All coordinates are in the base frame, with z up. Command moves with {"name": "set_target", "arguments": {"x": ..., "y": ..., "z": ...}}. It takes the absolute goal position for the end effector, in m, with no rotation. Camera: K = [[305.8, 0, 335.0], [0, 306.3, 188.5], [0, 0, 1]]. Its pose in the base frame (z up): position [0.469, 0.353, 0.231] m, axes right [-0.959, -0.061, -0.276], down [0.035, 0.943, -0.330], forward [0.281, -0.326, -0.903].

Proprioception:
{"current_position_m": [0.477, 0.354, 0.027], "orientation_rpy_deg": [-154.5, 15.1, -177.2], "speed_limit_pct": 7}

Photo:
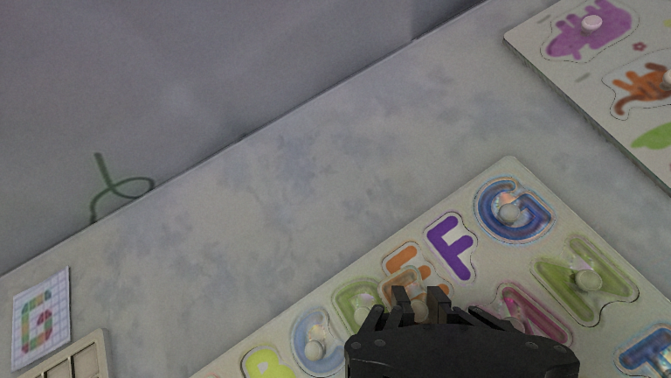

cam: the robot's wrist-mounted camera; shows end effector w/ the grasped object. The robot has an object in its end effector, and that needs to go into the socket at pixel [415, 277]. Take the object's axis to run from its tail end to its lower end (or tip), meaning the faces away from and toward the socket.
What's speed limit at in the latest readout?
7%

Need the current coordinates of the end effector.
[0.477, 0.354, 0.027]

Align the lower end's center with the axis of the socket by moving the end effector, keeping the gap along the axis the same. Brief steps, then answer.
Now at [0.477, 0.354, 0.027]
Move by [-0.001, -0.018, 0.000]
x: 0.477 - 0.001 = 0.476
y: 0.354 - 0.018 = 0.336
z: 0.027 + 0.000 = 0.027
So: {"name": "set_target", "arguments": {"x": 0.476, "y": 0.336, "z": 0.027}}
